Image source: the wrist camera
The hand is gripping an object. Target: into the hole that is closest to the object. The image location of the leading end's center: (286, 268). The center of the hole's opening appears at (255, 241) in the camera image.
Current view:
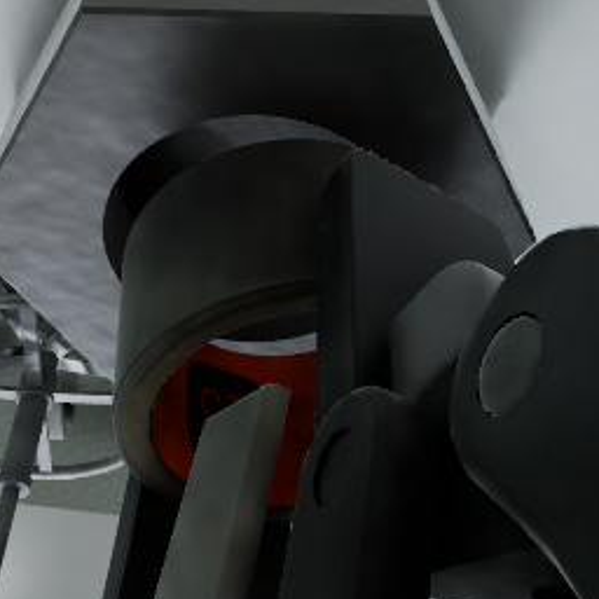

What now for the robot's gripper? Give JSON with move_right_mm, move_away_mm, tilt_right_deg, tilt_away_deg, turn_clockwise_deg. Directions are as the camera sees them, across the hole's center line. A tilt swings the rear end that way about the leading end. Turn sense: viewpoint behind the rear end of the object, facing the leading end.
{"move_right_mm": -4.6, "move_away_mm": 3.7, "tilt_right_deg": -4, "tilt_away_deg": 0, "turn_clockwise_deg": 0}
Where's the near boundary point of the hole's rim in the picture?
(251, 115)
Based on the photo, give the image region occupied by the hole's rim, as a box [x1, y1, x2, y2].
[103, 115, 404, 342]
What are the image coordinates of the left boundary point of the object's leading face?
(122, 280)
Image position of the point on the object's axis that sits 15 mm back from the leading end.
(298, 348)
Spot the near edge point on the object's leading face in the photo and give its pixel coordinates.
(286, 136)
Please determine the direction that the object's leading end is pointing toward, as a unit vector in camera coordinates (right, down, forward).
[-0.13, -0.61, 0.78]
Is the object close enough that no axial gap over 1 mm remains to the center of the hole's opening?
no
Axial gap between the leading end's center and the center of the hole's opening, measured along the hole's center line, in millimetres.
10.0 mm
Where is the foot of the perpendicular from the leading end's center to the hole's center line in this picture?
(254, 287)
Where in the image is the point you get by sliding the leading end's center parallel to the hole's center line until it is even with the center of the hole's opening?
(284, 222)
